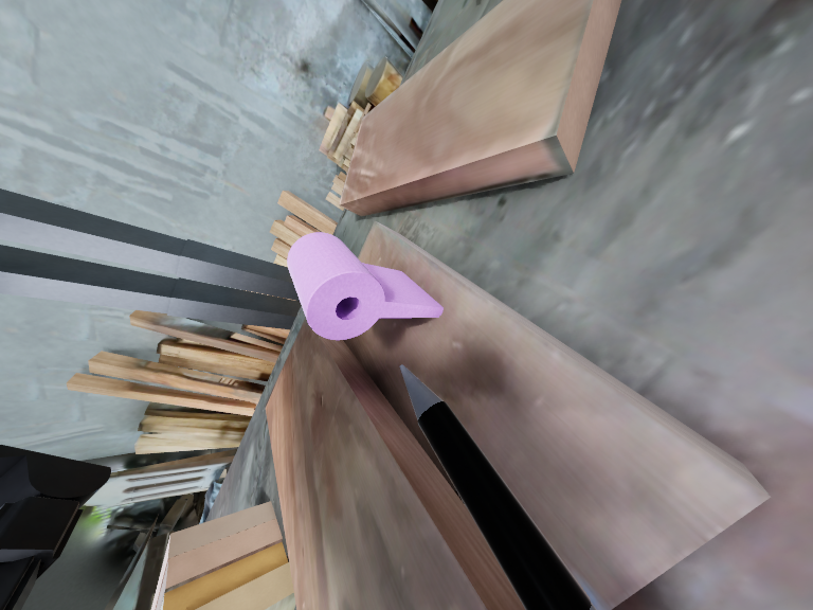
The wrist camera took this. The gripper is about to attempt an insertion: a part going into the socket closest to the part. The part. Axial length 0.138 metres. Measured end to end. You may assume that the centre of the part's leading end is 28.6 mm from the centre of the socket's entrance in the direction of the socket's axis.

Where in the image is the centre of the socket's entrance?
[349, 308]

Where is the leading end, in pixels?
[401, 366]

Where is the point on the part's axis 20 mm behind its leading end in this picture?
[449, 439]

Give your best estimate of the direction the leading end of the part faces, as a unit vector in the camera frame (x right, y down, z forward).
[-0.49, -0.56, 0.66]

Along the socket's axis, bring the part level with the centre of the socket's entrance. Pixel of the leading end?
[360, 307]

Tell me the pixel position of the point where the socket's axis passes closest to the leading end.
[387, 370]

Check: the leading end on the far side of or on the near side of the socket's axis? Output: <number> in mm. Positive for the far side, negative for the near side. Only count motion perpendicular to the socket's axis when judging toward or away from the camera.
2.1

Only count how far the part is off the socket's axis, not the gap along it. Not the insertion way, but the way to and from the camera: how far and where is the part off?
2.1 mm too far from the camera

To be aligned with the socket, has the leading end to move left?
yes

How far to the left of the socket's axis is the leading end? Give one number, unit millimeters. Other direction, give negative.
-3.5

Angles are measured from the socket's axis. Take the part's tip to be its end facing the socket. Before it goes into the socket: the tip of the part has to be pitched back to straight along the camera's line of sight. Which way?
Away from the lens

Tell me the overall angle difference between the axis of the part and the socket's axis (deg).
3°
